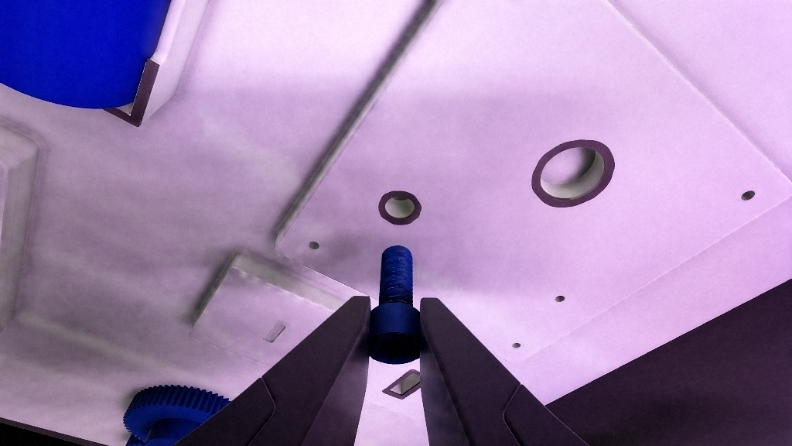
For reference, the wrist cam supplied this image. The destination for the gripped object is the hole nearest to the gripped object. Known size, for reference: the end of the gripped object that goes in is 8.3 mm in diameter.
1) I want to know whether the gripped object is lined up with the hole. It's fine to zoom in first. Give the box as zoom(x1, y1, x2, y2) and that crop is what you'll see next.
zoom(290, 160, 520, 390)
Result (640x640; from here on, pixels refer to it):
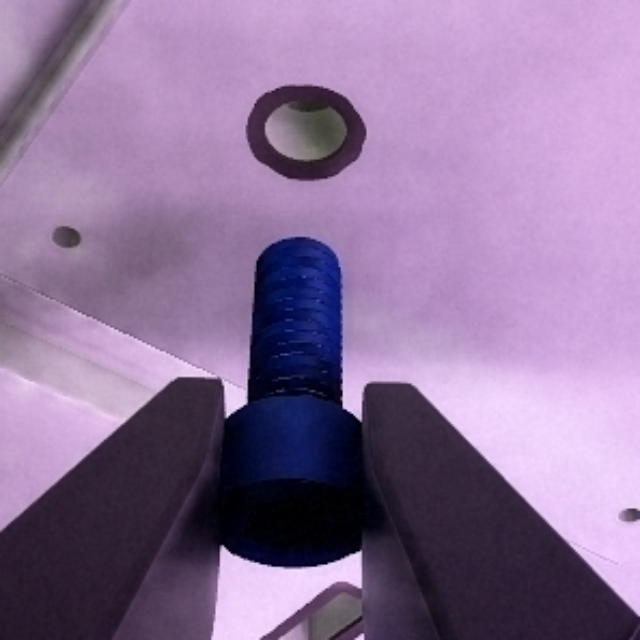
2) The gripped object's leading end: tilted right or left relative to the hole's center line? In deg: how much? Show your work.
Leading end at (298, 267)
20 mm back along its center line: (293, 440)
If it were straight, that would be at (291, 435)
The difference has a component of 2.1 px right
At about 12.02 px/mm, that's 2.1 / 12.02 = 0.2 mm
Its tail end leans asin(0.2 / 20) = 1° that way, so its leading end points left
=> Left, 1 deg
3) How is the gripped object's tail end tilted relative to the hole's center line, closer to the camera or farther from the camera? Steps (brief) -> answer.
If it were straight, the gripped object would be seen about 44° from end-on
It's seen about 46° from end-on
Its tail end leans 46 - 44 = 2° farther from the camera, so its leading end points closer to the camera
=> Farther
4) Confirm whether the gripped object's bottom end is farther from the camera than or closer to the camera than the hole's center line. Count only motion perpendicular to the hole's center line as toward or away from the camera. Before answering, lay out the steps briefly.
Leading end at (298, 267), hole at (305, 133)
Gap along the axis ≈ 17.9 mm
Pushed straight in, it lands at (303, 152)
Its miss has a component of 19.0 px farther from the camera
Scale that way ≈ 7.35 px/mm
Offset = 19.0 / 7.35 = 2.6 mm
=> Farther
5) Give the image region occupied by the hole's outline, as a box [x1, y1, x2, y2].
[264, 100, 346, 165]
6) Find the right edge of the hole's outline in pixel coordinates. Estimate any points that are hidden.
(347, 135)
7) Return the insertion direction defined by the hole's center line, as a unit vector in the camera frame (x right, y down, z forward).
[0.03, -0.63, 0.77]
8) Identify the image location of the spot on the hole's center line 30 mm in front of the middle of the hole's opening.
(296, 343)
